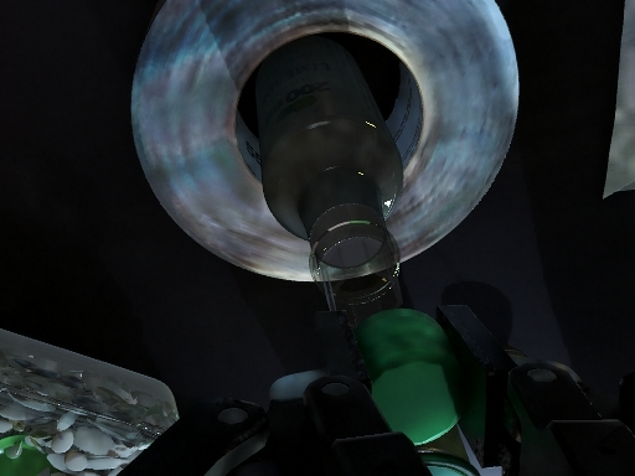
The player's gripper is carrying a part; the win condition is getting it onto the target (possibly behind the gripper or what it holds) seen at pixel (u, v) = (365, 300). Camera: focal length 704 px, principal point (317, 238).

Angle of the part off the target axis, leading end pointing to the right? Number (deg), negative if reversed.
-1.6
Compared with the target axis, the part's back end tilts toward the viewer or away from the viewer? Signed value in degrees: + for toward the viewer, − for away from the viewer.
5.3
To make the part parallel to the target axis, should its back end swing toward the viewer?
No
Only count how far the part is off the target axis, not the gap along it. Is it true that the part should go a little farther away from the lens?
No
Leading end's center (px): (394, 352)
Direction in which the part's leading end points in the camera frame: [-0.11, -0.45, 0.89]
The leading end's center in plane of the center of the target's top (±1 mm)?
No
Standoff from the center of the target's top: 20.3 mm
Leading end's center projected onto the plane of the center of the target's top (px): (379, 300)
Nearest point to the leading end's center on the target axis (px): (378, 352)
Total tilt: 5.6 degrees
